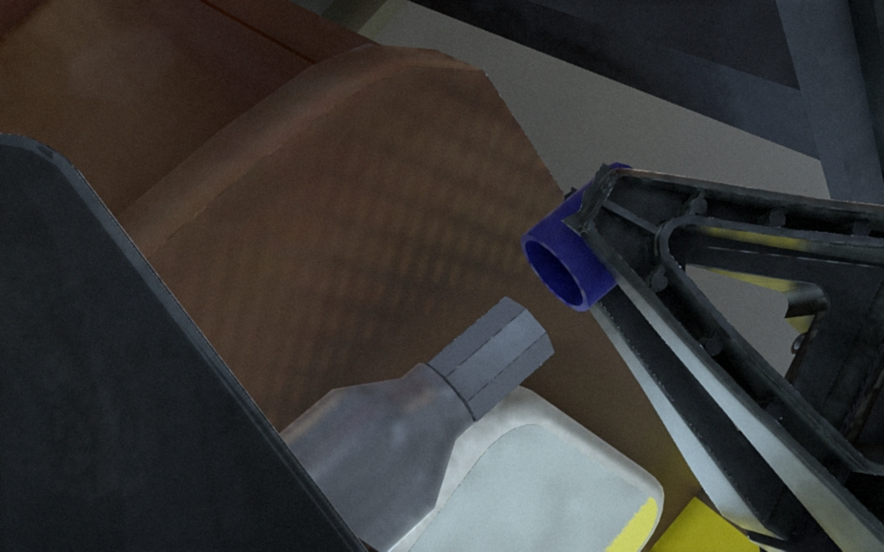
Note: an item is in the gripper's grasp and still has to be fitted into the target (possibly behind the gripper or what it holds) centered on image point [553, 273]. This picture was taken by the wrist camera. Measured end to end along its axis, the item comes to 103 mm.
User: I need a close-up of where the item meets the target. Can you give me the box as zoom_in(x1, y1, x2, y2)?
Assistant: zoom_in(310, 110, 710, 510)
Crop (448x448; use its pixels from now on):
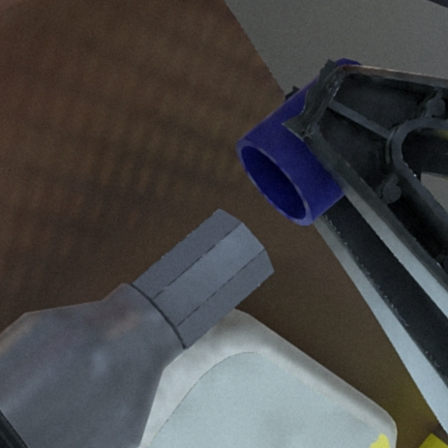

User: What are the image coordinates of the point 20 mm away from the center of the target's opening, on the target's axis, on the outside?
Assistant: (180, 259)

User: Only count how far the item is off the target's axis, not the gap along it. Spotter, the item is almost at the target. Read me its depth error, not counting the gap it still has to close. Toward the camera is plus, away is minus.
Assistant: +3.3 mm

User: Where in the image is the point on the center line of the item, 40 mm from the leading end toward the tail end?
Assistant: (45, 415)

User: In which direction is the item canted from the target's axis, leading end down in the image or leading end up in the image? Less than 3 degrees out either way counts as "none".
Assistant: none

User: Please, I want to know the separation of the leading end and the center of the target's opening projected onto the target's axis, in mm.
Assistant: 11.2 mm

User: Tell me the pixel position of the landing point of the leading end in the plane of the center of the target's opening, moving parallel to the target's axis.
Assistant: (295, 198)

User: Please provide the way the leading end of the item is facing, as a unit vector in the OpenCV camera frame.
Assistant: [0.74, -0.61, 0.28]

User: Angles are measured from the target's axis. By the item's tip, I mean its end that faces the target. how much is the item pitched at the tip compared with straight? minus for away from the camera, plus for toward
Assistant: -4°

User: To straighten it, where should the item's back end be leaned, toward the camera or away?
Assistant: It should be leaned away from the camera.

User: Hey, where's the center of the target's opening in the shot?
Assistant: (273, 182)
